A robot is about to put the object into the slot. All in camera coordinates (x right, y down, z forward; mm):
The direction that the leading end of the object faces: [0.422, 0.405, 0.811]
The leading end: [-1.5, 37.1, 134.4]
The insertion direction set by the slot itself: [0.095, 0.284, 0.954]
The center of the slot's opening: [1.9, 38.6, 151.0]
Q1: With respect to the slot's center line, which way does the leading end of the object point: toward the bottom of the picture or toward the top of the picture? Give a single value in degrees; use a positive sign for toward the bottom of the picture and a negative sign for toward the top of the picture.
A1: 9

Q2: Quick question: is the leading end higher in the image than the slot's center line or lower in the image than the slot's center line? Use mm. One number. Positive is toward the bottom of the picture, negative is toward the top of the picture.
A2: 3

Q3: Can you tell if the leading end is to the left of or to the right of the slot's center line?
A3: Left

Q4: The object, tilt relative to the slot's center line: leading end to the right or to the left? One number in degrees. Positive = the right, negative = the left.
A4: 20
